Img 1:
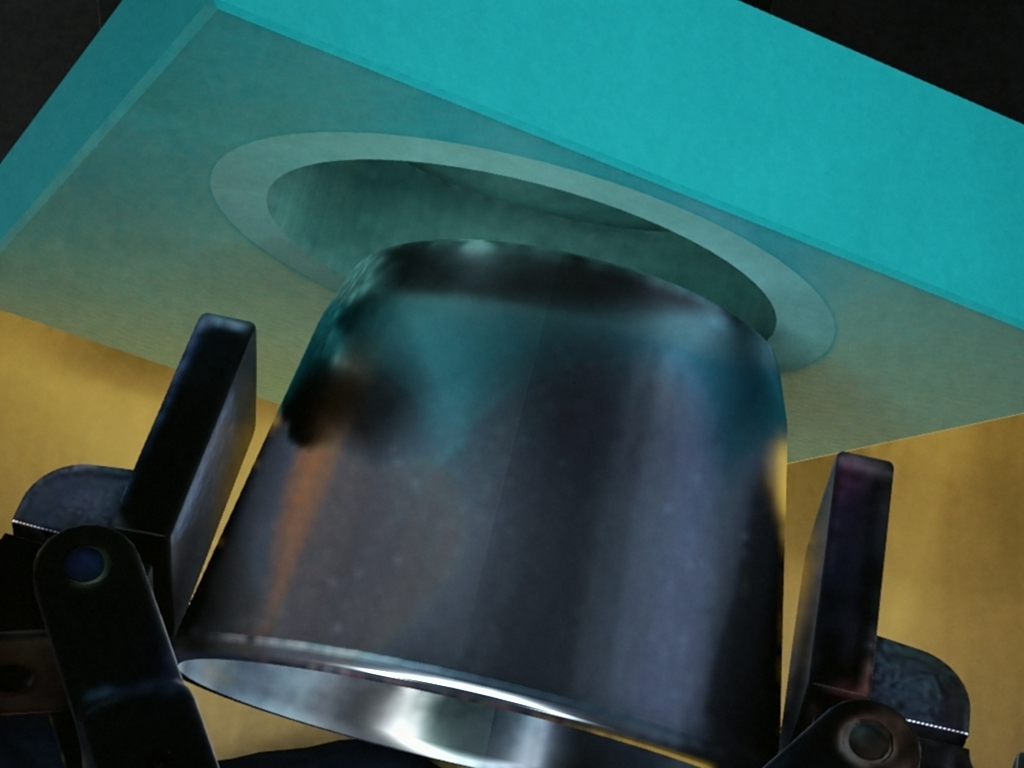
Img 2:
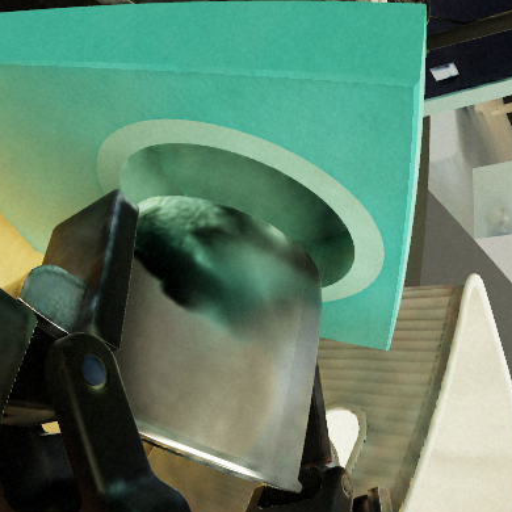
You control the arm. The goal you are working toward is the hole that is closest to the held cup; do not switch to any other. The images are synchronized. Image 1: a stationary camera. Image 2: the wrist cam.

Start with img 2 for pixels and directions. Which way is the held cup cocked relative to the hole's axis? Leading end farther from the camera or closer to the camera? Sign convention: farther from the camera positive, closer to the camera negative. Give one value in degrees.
0
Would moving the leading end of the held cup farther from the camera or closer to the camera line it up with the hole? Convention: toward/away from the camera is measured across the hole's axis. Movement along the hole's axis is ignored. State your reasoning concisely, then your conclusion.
Img 2: leading end at (223, 253), hole at (231, 229)
Img 1: leading end at (565, 317), hole at (519, 268)
Let g be the gap along the axis, d the offset away from img 2's camera, and s the offset to the right in img 2
s ≈ 0.6 mm
In img 2 it looks 7.1 mm out along the axis: 0.89 g + 0.46 d = 7.1
In img 1 it looks 7.5 mm across the axis (right is positive): 0.72 d + 0.69 s = 7.5
Solving: g = 2.9 mm, d = 9.8 mm
So: Closer
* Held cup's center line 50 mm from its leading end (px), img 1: (479, 690)
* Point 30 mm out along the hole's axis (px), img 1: (461, 490)
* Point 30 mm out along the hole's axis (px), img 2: (185, 328)
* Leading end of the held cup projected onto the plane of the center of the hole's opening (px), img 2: (227, 245)
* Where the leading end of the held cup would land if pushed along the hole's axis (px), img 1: (571, 296)
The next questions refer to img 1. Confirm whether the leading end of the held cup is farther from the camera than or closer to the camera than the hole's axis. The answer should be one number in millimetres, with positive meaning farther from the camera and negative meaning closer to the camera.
6.4
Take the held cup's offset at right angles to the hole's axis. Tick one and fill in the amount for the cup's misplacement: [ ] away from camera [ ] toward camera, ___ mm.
Away from camera, 6.4 mm
